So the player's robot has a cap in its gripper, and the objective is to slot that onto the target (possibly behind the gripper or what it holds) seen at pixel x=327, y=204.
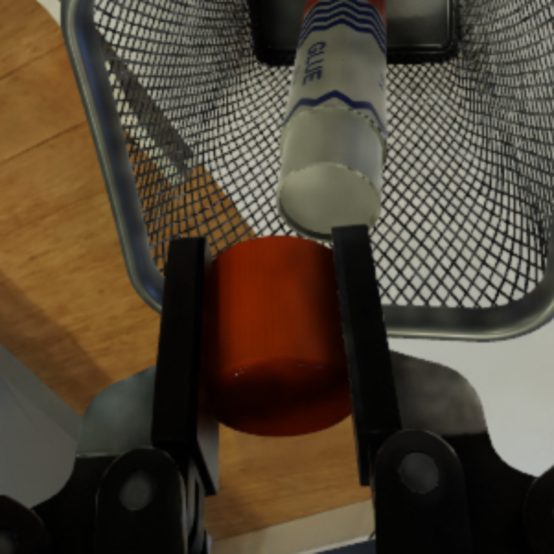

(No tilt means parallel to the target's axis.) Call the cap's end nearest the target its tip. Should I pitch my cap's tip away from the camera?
Yes.
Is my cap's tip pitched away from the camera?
No.
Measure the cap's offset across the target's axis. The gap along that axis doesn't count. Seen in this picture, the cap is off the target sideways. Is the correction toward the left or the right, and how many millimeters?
Toward the right, 8 mm
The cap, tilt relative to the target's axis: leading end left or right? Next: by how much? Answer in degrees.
left, 10 degrees
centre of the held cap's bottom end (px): (276, 278)
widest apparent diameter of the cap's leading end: 140 px
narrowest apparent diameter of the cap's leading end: 82 px
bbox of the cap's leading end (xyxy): [206, 234, 346, 316]
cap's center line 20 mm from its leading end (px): (281, 378)
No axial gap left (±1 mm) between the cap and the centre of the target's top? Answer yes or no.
no
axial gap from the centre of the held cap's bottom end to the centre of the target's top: 24 mm
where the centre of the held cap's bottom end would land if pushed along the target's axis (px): (290, 194)
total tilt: 13 degrees
